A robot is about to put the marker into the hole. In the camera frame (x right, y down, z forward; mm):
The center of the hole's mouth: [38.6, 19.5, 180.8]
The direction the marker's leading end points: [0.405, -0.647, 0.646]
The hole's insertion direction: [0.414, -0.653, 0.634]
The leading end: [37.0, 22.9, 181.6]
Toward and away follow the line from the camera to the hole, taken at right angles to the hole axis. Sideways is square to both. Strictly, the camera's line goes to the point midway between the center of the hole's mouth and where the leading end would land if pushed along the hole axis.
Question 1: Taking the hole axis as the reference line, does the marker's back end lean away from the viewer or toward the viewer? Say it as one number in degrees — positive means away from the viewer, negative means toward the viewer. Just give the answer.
-1
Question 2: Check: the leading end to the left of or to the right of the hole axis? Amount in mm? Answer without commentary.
0 mm
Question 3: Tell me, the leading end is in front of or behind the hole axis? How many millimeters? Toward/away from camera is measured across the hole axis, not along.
behind, 3 mm
